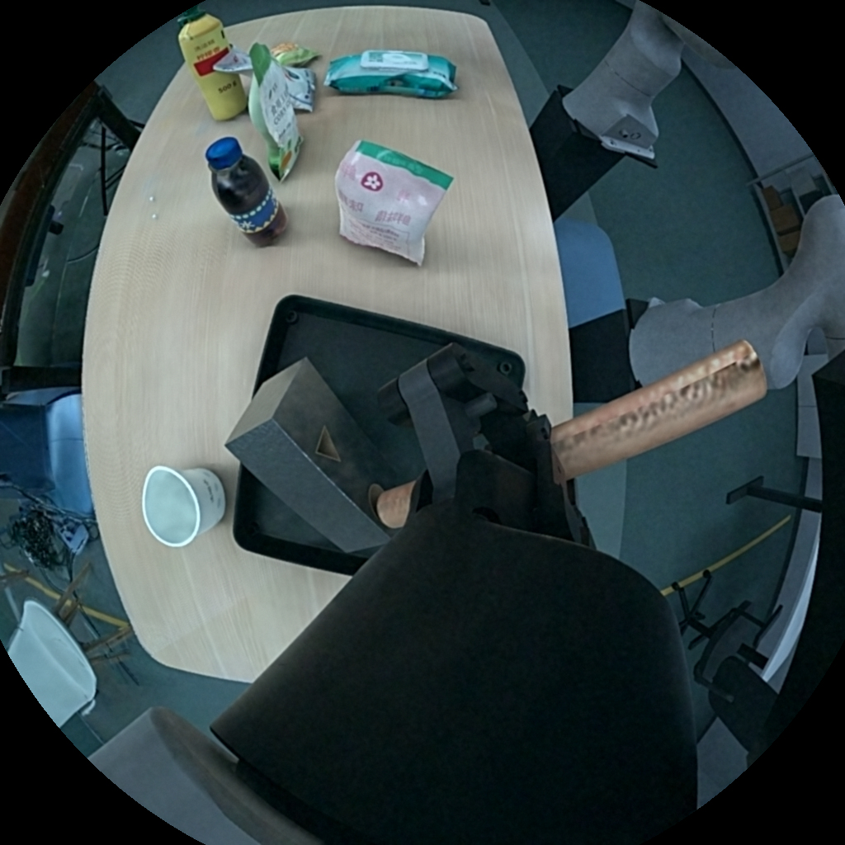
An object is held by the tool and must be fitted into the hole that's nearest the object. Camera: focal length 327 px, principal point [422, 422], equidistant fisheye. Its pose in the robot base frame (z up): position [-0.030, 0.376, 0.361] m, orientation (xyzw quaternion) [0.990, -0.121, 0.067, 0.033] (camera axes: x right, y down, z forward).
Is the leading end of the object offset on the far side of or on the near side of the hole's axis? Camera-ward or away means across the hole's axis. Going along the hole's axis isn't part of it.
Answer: near side
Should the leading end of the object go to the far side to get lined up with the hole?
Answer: yes
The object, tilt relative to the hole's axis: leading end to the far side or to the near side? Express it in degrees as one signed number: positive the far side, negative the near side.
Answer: 22
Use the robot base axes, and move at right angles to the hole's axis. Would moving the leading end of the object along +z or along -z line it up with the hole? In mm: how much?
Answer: -z, 15.6 mm
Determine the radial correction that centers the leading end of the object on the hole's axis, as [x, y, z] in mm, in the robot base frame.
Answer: [5.7, 2.8, -15.6]
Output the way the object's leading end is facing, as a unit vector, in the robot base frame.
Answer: [-0.70, -0.24, -0.67]
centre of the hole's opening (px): [380, 503]
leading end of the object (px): [391, 509]
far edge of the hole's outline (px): [387, 501]
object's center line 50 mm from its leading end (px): [442, 494]
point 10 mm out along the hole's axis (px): [390, 500]
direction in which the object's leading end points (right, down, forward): [-0.71, 0.37, 0.59]
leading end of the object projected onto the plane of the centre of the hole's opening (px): [374, 514]
